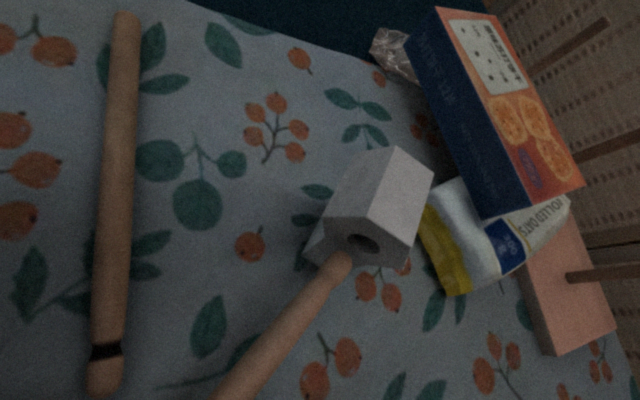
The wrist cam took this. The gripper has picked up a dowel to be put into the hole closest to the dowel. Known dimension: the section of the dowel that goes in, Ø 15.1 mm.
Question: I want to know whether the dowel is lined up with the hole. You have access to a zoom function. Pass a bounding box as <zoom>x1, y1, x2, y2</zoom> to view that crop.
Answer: <zoom>290, 210, 440, 360</zoom>
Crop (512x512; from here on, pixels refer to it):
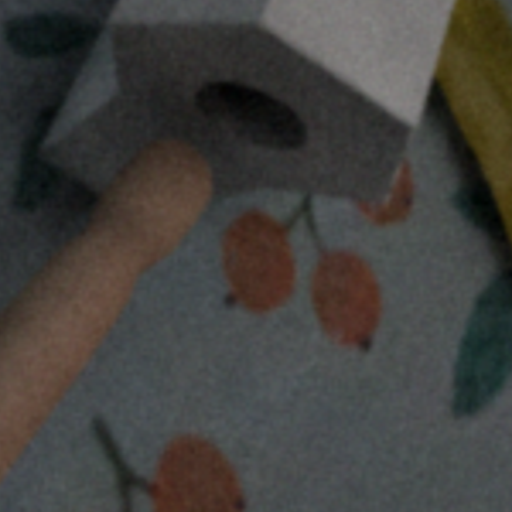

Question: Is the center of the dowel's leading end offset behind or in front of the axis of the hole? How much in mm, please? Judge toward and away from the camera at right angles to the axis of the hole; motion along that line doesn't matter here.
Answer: 12 mm behind

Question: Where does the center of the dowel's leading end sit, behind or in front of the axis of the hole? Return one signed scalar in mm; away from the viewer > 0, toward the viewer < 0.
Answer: 12

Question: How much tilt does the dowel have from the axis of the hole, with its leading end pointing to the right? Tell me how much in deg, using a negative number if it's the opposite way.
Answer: 14

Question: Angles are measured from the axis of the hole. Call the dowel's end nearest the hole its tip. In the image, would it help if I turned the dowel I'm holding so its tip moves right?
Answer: No
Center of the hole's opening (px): [250, 116]
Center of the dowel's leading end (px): [194, 150]
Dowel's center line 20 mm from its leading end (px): [121, 240]
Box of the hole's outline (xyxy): [195, 81, 307, 149]
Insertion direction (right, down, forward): [0.41, -0.75, 0.51]
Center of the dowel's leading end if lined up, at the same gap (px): [241, 136]
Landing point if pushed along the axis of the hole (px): [202, 130]
